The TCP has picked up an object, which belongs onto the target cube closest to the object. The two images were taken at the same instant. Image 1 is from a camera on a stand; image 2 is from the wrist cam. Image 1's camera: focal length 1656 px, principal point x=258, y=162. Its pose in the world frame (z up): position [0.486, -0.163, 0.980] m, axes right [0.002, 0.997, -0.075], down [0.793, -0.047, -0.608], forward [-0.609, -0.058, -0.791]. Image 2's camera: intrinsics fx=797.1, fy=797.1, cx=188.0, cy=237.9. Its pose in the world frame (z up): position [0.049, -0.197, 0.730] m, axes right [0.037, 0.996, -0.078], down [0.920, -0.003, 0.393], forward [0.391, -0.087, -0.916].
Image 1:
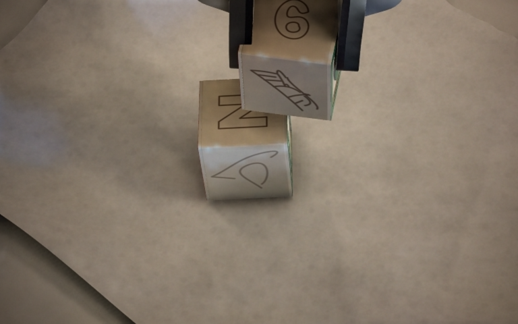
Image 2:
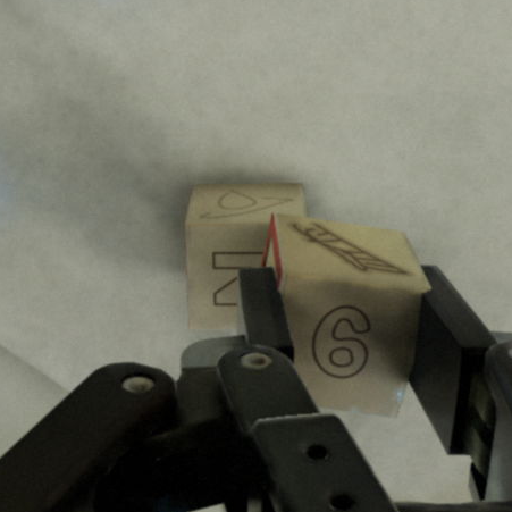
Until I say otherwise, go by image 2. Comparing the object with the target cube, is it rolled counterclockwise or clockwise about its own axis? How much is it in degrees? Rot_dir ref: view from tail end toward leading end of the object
clockwise, 10.7 degrees
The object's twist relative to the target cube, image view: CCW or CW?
CW
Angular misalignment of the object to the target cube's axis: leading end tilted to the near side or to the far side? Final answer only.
near side
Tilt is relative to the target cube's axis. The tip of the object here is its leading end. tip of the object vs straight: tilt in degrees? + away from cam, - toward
-2.1°
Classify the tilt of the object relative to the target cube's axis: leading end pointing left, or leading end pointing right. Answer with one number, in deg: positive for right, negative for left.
-2.2
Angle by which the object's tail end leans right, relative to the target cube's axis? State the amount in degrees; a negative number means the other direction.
2.2
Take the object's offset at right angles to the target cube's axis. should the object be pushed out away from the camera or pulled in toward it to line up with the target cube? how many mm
pushed out away from the camera, 3 mm
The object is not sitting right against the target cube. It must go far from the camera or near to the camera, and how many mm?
Far from the camera, by 3 mm.
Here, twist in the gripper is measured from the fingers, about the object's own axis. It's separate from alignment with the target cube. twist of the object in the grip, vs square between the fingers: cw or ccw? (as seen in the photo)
cw
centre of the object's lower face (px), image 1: x=293, y=80
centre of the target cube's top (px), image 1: x=242, y=111
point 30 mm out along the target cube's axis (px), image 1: x=235, y=51
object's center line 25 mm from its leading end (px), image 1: x=292, y=32
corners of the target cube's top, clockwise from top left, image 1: x=199, y=79, x=286, y=74, x=287, y=144, x=197, y=148
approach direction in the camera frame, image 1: [0.07, 0.61, 0.79]
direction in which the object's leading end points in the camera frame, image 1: [0.03, 0.58, 0.81]
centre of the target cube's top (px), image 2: x=247, y=279
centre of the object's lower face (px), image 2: x=323, y=278
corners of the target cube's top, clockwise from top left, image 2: x=184, y=223, x=309, y=222, x=307, y=332, x=188, y=332
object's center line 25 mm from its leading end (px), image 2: x=338, y=336
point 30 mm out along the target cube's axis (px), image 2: x=245, y=341
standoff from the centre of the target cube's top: 9 mm
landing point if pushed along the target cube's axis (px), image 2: x=320, y=262
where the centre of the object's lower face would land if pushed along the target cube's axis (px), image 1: x=295, y=98
